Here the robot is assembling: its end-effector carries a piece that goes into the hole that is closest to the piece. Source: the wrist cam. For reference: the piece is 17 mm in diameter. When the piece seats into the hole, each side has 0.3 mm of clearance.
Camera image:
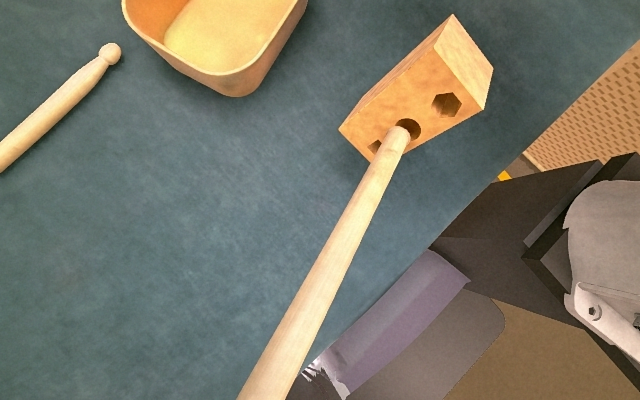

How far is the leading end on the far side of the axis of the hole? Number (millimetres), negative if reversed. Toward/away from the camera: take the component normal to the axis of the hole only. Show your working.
Leading end at x=397, y=137, hole at x=407, y=130
Gap along the axis ≈ 1.8 mm
Pushed straight in, it lands at x=398, y=135
Its miss has a component of 8.6 px away from the camera
Scale that way ≈ 1.26 px/mm
Offset = 8.6 / 1.26 = 6.8 mm
Answer: 6.8

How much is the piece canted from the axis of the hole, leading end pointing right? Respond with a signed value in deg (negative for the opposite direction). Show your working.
Leading end at x=397, y=137
50 mm back along its center line: x=372, y=185
If it were straight, that would be at x=372, y=185
The difference has a component of 0.2 px left
At about 1.73 px/mm, that's 0.2 / 1.73 = 0.1 mm
Its back end leans asin(0.1 / 50) = 0° that way
Answer: 0
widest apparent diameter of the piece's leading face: 25 px
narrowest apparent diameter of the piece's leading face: 21 px
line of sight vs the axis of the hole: 36 degrees
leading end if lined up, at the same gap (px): x=406, y=131
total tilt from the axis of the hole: 0 degrees
